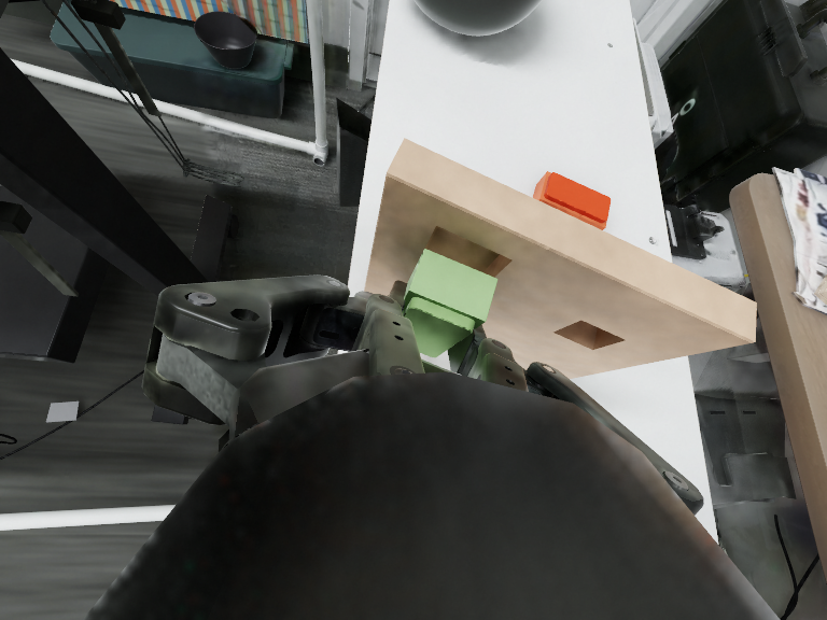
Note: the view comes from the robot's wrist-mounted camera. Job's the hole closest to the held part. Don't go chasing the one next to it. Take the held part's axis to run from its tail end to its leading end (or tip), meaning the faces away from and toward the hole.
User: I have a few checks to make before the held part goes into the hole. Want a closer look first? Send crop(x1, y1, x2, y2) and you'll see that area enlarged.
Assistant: crop(370, 180, 550, 360)
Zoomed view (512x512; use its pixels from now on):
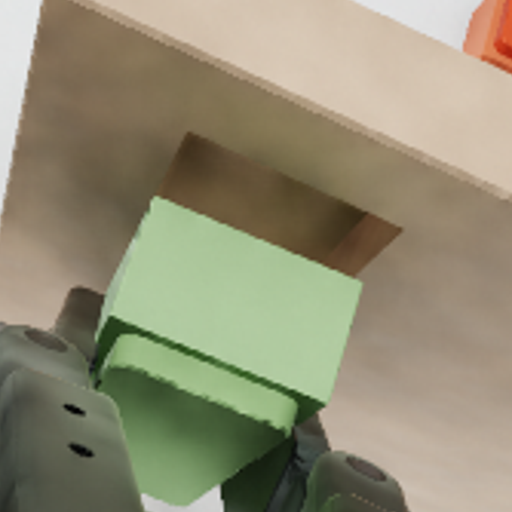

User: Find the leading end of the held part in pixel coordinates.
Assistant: [198, 319]

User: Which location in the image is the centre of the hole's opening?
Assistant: [228, 271]

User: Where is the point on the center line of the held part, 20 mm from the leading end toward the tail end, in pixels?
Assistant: [161, 426]

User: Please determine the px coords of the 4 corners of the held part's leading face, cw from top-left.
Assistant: [154, 194], [364, 282], [228, 405], [79, 345]

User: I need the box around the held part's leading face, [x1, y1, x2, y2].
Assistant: [79, 194, 364, 405]

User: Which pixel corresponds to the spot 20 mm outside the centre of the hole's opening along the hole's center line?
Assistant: [188, 375]

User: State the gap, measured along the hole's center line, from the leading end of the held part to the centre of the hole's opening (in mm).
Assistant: 8.8 mm

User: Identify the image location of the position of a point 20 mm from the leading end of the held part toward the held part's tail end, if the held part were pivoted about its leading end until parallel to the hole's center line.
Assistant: [157, 425]

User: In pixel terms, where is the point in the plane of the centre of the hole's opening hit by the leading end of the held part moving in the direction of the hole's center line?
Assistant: [215, 275]

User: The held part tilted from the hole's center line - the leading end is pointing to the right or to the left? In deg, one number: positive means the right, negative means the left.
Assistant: -2

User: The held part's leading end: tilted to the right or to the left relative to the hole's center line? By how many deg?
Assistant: left, 2°

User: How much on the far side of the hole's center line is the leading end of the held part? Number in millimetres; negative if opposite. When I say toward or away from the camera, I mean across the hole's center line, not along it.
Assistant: 2.9

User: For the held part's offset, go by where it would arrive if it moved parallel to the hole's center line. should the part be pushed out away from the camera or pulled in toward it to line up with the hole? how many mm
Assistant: pulled in toward the camera, 2.9 mm

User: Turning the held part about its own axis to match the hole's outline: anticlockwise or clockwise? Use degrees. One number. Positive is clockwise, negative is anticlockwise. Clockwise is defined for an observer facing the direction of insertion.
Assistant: 0

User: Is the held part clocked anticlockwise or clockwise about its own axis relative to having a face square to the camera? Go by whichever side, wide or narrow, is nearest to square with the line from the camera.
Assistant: clockwise

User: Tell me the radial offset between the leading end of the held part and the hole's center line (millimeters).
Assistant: 3.4 mm
